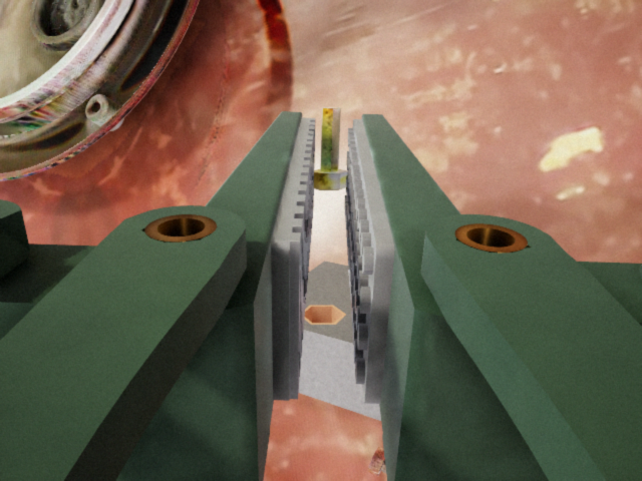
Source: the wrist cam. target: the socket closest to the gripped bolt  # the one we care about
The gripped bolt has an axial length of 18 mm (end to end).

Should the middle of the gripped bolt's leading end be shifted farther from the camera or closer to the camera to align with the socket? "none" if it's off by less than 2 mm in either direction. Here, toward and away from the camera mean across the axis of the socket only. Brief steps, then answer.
Leading end at [329, 187], socket at [322, 314]
Gap along the axis ≈ 34.1 mm
Pushed straight in, it lands at [330, 320]
Its miss has a component of 6.1 px closer to the camera
Scale that way ≈ 1.93 px/mm
Offset = 6.1 / 1.93 = 3.2 mm
=> Farther

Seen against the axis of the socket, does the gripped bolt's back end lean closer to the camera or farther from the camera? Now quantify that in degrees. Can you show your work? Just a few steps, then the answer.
Leading end at [329, 187]
10 mm back along its center line: [328, 143]
If it were straight, that would be at [328, 143]
The difference has a component of 0.7 px farther from the camera
At about 0.82 px/mm, that's 0.7 / 0.82 = 0.9 mm
Its back end leans asin(0.9 / 10) = 5° that way, so its leading end points closer to the camera
=> Farther, 5°
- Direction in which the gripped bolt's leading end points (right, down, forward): [0.02, 0.96, 0.27]
